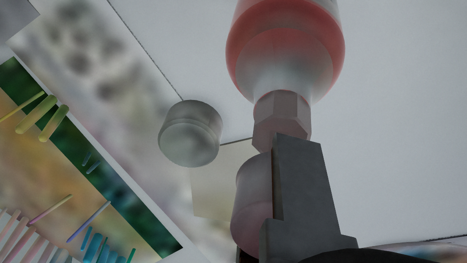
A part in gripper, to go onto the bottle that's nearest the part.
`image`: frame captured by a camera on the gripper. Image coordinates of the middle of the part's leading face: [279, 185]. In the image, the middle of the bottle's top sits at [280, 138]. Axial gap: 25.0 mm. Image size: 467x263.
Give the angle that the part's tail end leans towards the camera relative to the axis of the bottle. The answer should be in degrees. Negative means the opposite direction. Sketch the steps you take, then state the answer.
Leading end at [279, 185]
10 mm back along its center line: [278, 206]
If it were straight, that would be at [278, 206]
The difference has a component of 0.1 px away from the camera
At about 2.1 px/mm, that's 0.1 / 2.1 = 0.0 mm
Its tail end leans asin(0.0 / 10) = 0° that way
Answer: 0
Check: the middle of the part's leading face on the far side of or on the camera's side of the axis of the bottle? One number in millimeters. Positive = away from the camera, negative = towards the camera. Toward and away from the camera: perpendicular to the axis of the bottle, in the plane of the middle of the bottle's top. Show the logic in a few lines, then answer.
Leading end at [279, 185], bottle at [280, 138]
Gap along the axis ≈ 25.0 mm
Pushed straight on, it lands at [281, 142]
Its miss has a component of 3.4 px away from the camera
Scale that way ≈ 1.99 px/mm
Offset = 3.4 / 1.99 = 1.7 mm
Answer: +1.7
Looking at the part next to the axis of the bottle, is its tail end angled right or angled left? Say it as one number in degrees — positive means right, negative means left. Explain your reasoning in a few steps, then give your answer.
Leading end at [279, 185]
10 mm back along its center line: [278, 206]
If it were straight, that would be at [278, 206]
The difference has a component of 0.6 px left
At about 3.0 px/mm, that's 0.6 / 3.0 = 0.2 mm
Its tail end leans asin(0.2 / 10) = 1° that way, so its leading end points right
Answer: -1
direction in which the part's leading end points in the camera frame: [0.14, -0.59, 0.79]
